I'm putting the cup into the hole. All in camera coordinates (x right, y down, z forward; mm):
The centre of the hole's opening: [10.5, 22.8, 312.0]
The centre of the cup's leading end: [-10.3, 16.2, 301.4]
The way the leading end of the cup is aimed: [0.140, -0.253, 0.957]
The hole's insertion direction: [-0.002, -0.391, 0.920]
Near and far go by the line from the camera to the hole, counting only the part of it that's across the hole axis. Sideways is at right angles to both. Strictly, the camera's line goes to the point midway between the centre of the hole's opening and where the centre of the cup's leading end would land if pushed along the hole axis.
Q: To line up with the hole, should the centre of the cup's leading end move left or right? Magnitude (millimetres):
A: 20.7 mm right
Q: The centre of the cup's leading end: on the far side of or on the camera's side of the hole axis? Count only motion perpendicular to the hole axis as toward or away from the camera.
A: camera's side
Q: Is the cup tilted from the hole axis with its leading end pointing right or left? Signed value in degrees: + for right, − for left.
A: +8
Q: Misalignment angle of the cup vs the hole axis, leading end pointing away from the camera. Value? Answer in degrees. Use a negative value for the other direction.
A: +8
